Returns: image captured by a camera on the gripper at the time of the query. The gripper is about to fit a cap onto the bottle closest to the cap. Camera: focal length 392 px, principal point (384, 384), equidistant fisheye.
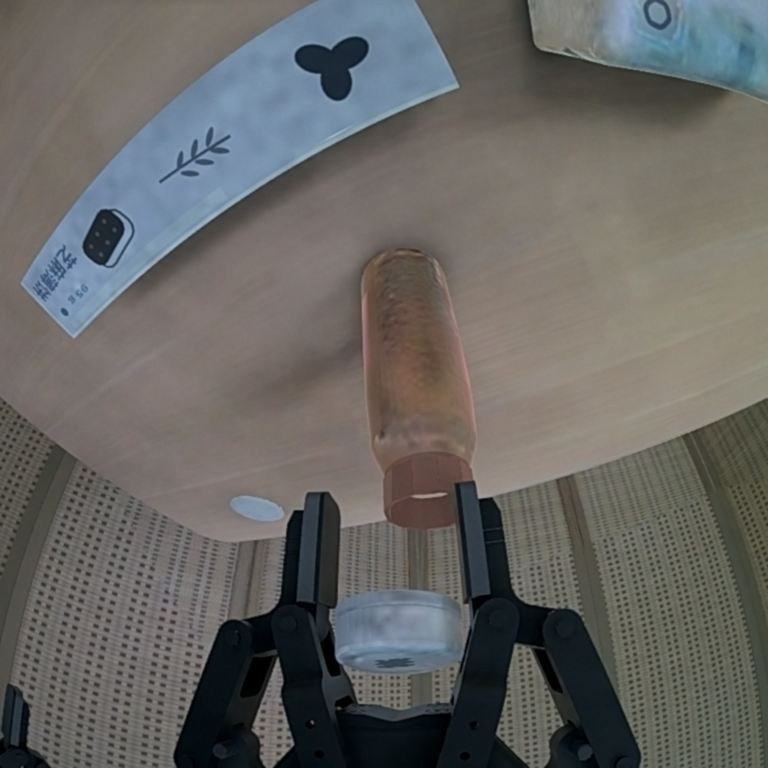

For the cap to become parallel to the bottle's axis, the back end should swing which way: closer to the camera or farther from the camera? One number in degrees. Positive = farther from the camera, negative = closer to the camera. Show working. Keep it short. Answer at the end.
If it were straight, the cap would be seen about 80° from end-on
It's seen about 69° from end-on
Its back end leans 80 - 69 = 11° closer to the camera, so its leading end points farther from the camera
Answer: 11

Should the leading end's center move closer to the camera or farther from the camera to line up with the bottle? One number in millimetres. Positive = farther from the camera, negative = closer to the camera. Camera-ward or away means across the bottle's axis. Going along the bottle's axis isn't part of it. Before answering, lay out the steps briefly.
Leading end at (397, 613), bottle at (431, 512)
Gap along the axis ≈ 38.1 mm
Pushed straight on, it lands at (396, 511)
Its miss has a component of 2.9 px closer to the camera
Scale that way ≈ 1.11 px/mm
Offset = 2.9 / 1.11 = 2.6 mm
Answer: 2.6

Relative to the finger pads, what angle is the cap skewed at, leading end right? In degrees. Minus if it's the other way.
-1

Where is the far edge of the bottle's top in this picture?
(430, 530)

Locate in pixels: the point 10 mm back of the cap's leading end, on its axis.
(398, 641)

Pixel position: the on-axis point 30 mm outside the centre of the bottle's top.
(435, 590)

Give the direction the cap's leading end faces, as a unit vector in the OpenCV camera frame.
[0.01, -0.58, 0.81]
